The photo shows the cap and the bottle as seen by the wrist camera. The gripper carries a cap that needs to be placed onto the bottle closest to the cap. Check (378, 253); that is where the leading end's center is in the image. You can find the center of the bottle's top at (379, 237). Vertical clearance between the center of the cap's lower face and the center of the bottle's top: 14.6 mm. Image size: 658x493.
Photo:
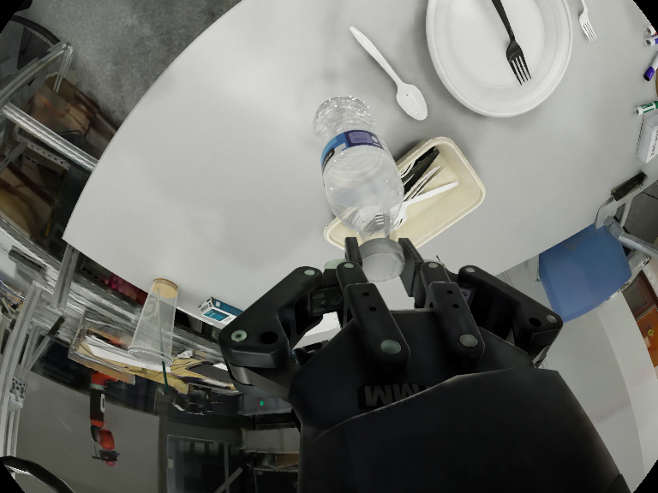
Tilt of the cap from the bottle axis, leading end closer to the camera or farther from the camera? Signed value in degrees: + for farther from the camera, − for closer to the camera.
2
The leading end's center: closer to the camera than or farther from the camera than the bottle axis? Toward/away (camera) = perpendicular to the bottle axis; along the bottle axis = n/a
closer
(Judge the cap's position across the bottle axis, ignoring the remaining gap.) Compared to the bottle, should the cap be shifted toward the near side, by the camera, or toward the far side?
Toward the far side, 3 mm.
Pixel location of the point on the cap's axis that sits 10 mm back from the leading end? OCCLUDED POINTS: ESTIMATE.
(380, 266)
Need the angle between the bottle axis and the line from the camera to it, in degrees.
50°
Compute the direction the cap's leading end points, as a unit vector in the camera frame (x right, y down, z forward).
[0.00, -0.76, 0.65]
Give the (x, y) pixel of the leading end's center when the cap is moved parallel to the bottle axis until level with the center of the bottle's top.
(373, 235)
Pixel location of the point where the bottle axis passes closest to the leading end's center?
(384, 255)
